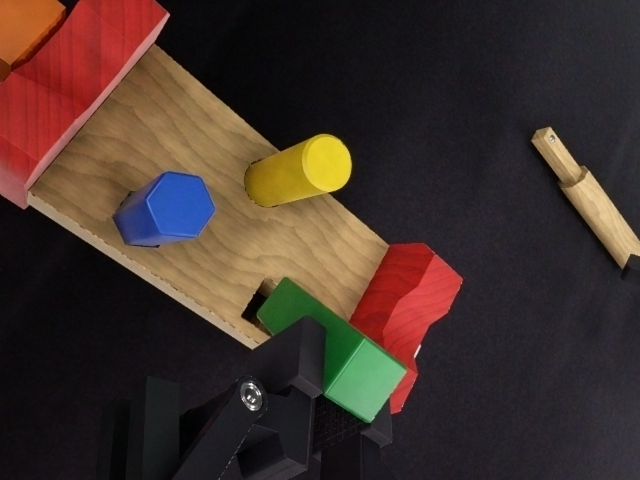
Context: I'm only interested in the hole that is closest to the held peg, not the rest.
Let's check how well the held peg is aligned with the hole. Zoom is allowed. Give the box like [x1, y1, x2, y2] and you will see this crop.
[210, 190, 460, 440]
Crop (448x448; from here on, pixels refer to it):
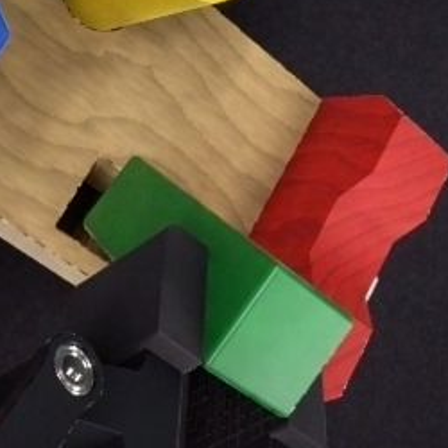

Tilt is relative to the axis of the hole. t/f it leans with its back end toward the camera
true

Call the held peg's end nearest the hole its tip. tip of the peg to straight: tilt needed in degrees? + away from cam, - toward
-4°

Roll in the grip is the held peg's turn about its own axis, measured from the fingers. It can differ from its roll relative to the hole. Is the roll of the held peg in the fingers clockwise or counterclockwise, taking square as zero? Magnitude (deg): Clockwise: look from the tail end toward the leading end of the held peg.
2° counterclockwise

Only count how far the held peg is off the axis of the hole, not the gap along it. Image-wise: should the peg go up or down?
Down

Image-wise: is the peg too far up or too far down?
Too far up

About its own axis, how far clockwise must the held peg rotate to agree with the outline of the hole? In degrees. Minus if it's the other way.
0

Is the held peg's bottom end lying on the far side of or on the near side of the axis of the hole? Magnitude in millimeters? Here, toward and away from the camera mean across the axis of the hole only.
2.1 mm to the near side

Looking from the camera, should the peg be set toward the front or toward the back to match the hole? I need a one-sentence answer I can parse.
It should be set toward the back.

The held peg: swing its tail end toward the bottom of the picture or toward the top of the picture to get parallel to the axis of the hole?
Up

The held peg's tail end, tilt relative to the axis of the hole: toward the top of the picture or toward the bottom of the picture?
Down

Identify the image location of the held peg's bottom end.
(138, 210)

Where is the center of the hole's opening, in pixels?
(109, 212)

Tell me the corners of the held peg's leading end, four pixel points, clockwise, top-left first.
(132, 150), (195, 198), (144, 268), (78, 223)

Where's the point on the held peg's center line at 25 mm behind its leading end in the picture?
(192, 260)

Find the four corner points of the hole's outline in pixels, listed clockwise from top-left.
(99, 154), (161, 199), (119, 269), (55, 226)

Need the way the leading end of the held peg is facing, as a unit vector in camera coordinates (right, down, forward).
[-0.38, -0.18, 0.91]

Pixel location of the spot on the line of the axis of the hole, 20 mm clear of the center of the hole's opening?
(158, 221)

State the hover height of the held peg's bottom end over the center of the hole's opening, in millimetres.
15.9

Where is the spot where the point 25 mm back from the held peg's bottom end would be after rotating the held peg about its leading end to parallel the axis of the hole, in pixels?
(212, 222)

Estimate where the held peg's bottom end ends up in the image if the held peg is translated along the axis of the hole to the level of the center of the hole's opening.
(100, 204)
